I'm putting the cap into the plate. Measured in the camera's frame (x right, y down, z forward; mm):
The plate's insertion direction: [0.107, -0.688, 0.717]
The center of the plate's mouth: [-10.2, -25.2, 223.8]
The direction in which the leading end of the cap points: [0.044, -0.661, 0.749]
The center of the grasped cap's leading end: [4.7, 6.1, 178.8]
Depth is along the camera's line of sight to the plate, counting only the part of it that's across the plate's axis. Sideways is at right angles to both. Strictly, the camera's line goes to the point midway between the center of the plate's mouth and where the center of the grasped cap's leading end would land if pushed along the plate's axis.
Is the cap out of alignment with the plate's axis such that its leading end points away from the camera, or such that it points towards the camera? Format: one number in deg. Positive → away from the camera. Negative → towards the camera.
3
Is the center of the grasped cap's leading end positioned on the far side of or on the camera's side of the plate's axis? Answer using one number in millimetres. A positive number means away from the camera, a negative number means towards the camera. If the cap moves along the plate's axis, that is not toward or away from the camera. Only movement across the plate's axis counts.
-11.4
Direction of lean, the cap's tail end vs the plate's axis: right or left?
Right
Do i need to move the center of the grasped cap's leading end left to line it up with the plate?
Yes
